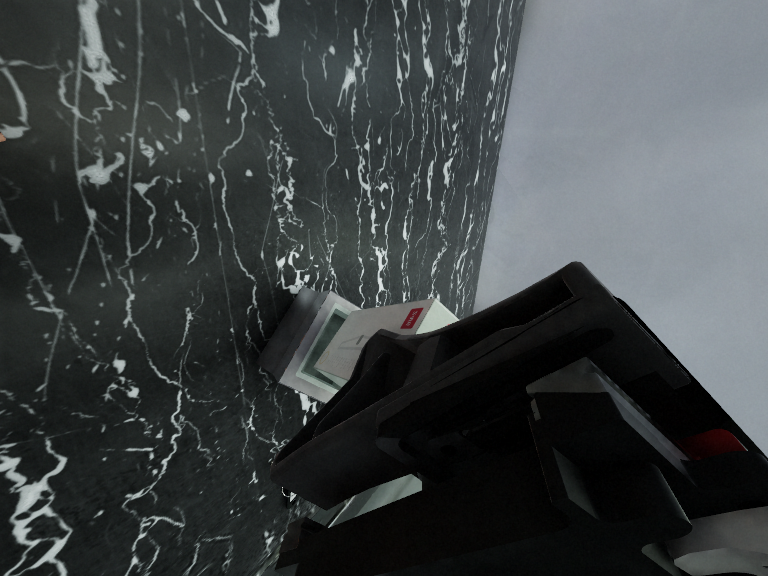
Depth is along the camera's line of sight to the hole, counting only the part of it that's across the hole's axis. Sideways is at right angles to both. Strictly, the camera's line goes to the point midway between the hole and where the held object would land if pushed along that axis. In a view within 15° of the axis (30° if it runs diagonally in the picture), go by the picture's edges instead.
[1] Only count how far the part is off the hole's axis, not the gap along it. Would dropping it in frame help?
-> Yes
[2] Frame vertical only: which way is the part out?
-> Toward the top
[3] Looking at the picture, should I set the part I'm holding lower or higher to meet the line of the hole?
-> lower
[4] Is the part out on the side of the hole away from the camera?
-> Yes
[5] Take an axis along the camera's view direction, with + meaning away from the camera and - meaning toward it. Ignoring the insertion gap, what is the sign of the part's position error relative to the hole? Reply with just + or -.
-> +
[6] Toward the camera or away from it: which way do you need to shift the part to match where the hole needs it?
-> Toward
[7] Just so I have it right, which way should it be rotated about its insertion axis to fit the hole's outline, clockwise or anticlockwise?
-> Anticlockwise
